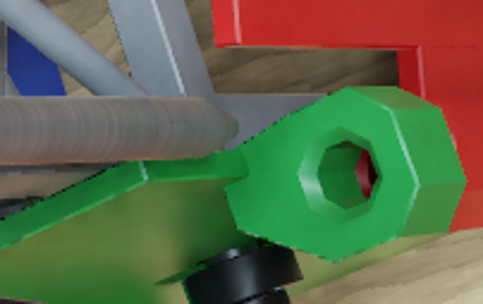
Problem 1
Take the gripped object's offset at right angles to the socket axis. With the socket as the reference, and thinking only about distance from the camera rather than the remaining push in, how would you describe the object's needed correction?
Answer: Closer to the camera
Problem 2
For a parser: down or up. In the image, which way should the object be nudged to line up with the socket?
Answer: down
